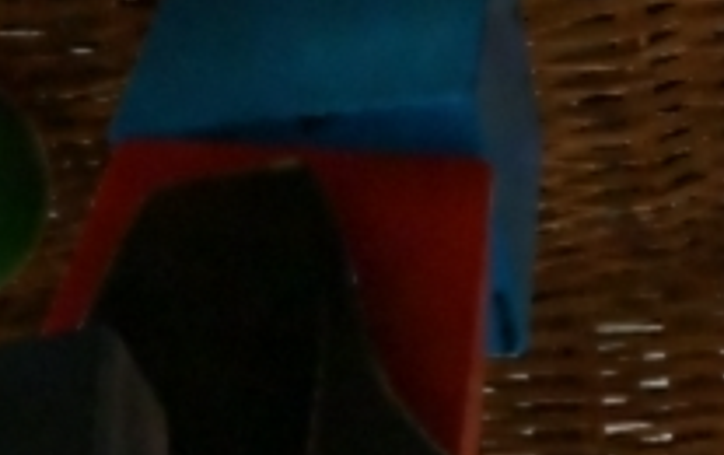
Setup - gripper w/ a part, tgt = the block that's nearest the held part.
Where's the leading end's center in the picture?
(314, 274)

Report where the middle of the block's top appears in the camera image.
(328, 254)

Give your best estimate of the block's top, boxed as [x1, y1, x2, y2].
[101, 96, 530, 373]

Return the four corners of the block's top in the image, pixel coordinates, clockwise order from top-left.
(101, 136), (474, 96), (530, 359), (217, 373)

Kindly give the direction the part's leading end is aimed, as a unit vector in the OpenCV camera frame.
[0.16, -0.76, 0.63]

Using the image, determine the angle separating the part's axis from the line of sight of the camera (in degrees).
48°

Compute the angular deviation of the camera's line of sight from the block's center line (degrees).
47°

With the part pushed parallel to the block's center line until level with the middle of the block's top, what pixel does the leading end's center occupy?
(316, 267)

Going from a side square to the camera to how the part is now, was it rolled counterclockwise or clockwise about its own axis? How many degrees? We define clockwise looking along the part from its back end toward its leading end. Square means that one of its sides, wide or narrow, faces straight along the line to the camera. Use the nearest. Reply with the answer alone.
counterclockwise, 13°

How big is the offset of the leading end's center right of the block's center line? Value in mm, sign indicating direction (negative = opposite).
-1.3

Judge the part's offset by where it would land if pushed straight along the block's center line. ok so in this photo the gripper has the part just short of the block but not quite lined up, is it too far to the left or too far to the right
too far to the left

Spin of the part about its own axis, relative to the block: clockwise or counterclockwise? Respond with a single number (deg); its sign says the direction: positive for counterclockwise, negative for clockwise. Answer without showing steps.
-11

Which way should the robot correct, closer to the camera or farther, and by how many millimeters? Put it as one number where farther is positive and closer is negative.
-3.1 mm

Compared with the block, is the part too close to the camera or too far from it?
Too far
